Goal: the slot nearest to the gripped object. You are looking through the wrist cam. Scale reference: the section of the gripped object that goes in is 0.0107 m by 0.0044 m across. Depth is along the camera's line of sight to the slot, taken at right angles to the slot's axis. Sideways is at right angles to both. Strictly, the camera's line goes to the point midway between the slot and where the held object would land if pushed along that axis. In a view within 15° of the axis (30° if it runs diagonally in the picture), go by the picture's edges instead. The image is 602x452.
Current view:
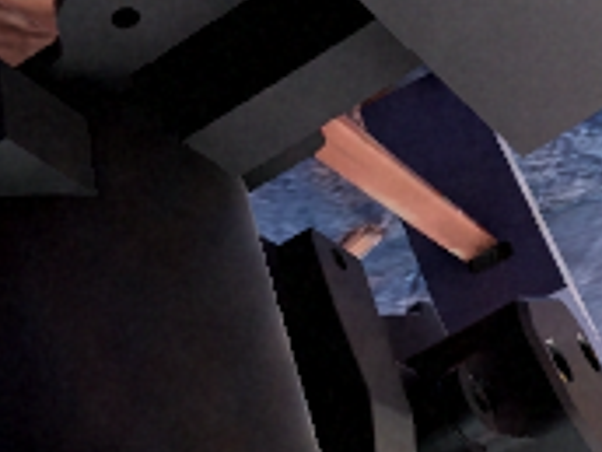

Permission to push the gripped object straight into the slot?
No. Swing the gripped object's tail end 9° to the right and 2° further from the camera, pivoting on its leading end. Move the gripped object 1 mm to the right and 2 mm nearer to the camera. Then push it straight in.
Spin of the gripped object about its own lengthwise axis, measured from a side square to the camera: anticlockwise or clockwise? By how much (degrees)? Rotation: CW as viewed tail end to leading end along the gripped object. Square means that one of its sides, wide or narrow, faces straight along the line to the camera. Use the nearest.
Clockwise, 24°
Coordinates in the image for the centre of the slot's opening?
(490, 257)
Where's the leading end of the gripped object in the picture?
(482, 251)
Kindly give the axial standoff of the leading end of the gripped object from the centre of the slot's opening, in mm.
2 mm
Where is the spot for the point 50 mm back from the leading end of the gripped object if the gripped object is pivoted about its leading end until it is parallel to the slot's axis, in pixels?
(422, 161)
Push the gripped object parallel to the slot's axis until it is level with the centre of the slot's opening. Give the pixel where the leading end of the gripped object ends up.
(484, 254)
